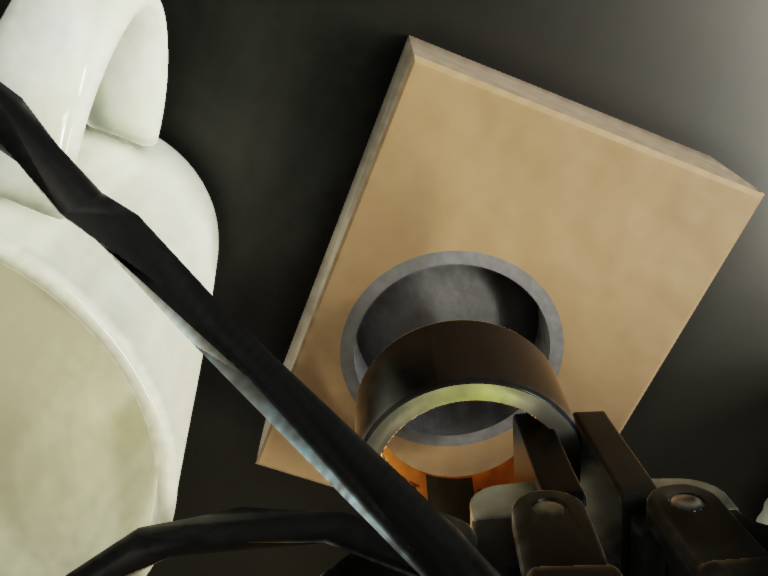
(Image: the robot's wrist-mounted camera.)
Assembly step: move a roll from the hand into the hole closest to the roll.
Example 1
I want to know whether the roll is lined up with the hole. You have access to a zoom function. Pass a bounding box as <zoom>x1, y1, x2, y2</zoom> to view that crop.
<zoom>280, 220, 620, 560</zoom>
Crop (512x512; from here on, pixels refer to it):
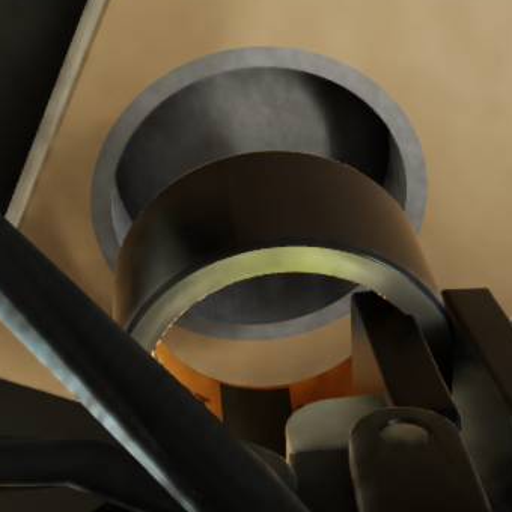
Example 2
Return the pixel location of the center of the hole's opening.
(259, 202)
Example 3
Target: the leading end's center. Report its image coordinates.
(267, 285)
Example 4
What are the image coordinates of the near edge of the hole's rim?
(236, 68)
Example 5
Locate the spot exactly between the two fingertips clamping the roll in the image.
(419, 355)
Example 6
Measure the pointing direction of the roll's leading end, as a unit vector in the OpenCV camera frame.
[0.00, -0.42, 0.91]
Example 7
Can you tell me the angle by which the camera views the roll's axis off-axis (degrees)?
34°
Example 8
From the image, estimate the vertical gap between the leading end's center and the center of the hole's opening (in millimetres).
18.8 mm
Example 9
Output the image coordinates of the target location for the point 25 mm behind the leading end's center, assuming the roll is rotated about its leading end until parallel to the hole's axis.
(284, 388)
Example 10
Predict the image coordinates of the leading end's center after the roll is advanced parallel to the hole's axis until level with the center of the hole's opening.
(257, 223)
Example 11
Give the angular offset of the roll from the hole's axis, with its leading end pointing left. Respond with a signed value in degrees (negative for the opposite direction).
0
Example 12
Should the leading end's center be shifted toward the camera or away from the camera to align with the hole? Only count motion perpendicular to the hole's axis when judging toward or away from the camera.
Toward
